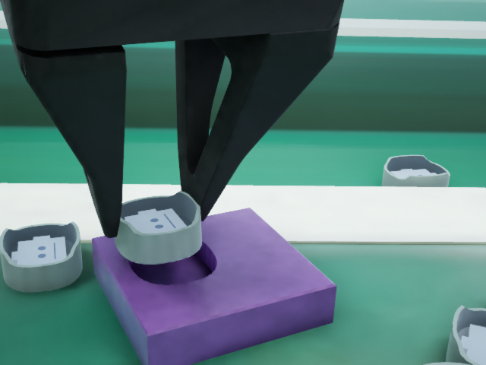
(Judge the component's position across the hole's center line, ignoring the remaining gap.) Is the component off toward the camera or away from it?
away
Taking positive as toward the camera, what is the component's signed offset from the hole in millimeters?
-1.2 mm
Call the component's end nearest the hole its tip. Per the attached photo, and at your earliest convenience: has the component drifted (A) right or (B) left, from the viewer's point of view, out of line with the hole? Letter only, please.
B
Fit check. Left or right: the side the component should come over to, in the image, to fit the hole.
Right
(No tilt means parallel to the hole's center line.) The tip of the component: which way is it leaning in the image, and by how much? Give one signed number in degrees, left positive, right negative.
-2°
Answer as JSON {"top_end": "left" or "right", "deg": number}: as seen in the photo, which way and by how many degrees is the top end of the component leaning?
{"top_end": "left", "deg": 2}
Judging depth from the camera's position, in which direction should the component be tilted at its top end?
Toward the camera's position
